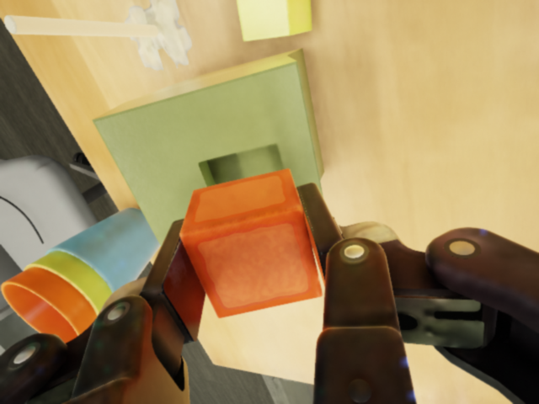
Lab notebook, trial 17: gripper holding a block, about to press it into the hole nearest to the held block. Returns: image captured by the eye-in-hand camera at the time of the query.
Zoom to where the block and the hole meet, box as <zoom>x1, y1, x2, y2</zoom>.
<zoom>160, 70, 380, 290</zoom>
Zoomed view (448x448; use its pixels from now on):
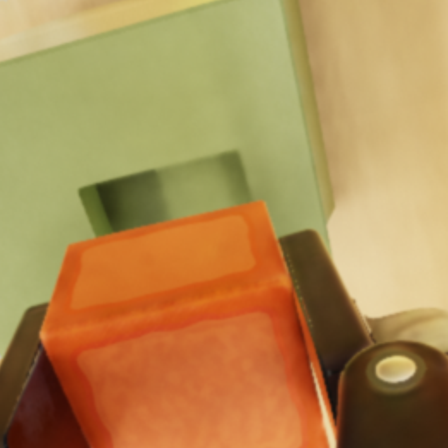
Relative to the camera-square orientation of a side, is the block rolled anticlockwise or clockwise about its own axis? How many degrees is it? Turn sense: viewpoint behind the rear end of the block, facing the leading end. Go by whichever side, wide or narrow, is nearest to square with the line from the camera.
13 deg anticlockwise
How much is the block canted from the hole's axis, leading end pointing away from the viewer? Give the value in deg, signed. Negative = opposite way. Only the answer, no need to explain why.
0
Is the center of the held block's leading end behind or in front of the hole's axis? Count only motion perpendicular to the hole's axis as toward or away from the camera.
In front
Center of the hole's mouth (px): (180, 241)
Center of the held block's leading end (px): (191, 304)
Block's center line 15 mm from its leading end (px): (193, 350)
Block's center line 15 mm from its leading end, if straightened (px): (192, 350)
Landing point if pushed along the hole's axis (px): (189, 229)
